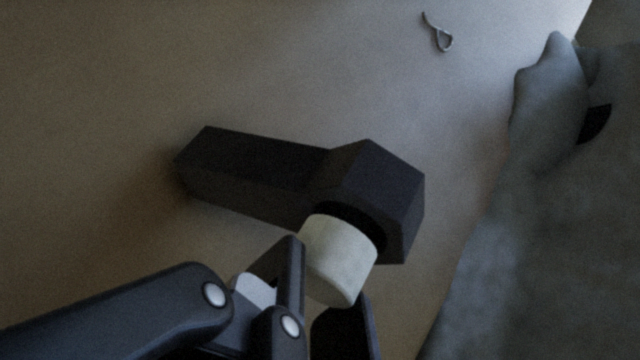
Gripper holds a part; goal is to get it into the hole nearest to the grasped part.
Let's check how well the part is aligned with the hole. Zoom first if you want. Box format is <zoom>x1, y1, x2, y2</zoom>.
<zoom>290, 160, 470, 340</zoom>
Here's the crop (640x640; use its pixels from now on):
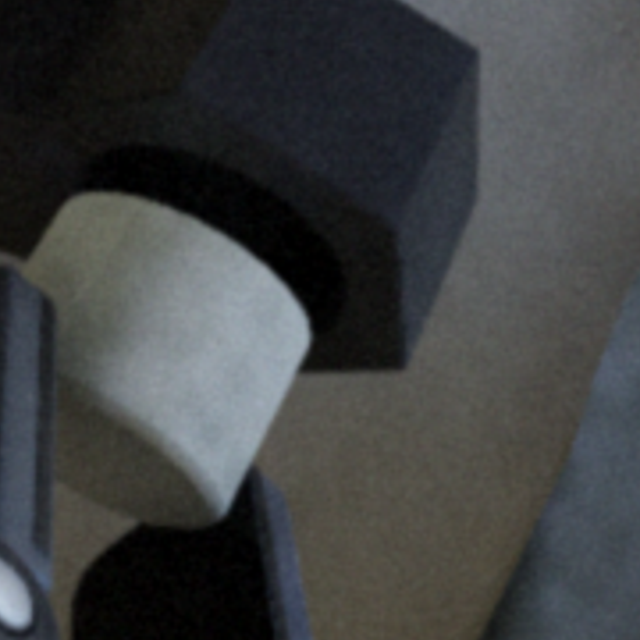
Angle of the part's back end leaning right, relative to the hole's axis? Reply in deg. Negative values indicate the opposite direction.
0
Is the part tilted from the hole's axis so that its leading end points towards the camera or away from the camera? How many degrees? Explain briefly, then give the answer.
If it were straight, the part would be seen about 61° from end-on
It's seen about 66° from end-on
Its back end leans 66 - 61 = 5° away from the camera, so its leading end points towards the camera
Answer: 5 degrees towards
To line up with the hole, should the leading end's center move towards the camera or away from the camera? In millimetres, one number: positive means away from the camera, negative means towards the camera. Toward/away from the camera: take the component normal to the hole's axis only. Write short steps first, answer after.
Leading end at [180, 281], hole at [207, 248]
Gap along the axis ≈ 9.7 mm
Pushed straight in, it lands at [223, 204]
Its miss has a component of 46.3 px towards the camera
Scale that way ≈ 5.34 px/mm
Offset = 46.3 / 5.34 = 8.7 mm
Answer: +8.7
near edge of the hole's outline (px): [247, 176]
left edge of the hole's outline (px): [78, 176]
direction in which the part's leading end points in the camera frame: [0.47, -0.73, 0.49]
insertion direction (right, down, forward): [0.45, -0.69, 0.57]
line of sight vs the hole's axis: 59 degrees
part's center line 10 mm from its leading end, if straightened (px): [133, 368]
